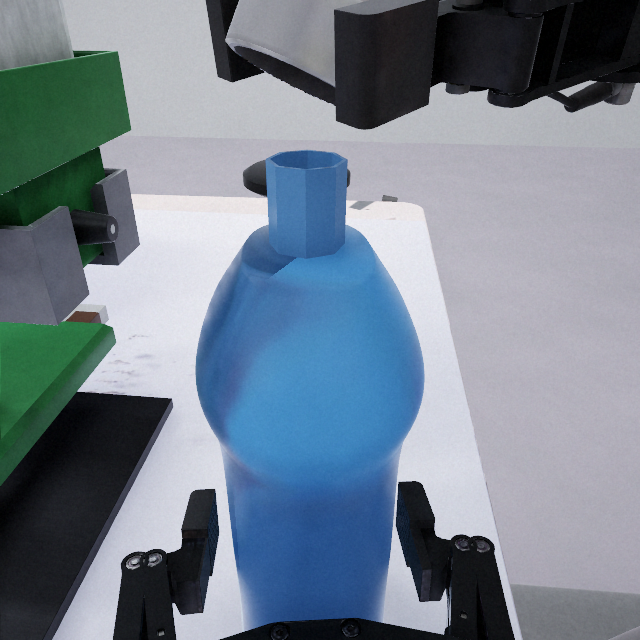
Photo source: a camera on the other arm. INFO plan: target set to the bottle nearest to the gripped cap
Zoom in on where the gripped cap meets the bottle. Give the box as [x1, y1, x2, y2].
[220, 0, 520, 300]
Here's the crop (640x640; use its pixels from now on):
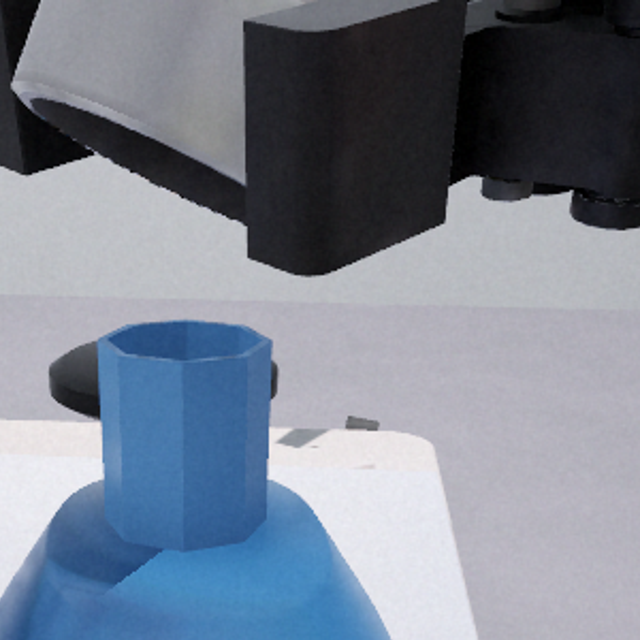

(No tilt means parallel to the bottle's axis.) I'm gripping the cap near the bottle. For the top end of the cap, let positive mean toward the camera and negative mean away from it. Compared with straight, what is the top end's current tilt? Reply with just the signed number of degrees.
-14

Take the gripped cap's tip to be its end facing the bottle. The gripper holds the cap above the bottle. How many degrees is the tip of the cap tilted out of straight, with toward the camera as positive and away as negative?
+14°

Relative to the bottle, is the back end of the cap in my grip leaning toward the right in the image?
Yes

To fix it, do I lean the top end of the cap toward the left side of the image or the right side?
Left side

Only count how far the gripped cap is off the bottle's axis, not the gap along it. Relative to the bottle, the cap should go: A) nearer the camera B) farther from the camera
B

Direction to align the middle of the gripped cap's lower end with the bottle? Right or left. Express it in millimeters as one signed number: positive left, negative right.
-0.8

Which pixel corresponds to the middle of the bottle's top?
(184, 339)

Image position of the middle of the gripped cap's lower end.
(174, 174)

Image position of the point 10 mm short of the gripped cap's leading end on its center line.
(216, 68)

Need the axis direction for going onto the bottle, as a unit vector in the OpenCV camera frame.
[-0.01, 0.86, 0.51]

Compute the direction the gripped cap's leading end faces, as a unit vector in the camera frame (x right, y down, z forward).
[-0.40, 0.88, 0.25]

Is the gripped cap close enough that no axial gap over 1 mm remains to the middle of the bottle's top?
no

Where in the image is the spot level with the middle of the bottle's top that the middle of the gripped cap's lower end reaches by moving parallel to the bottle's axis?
(176, 343)
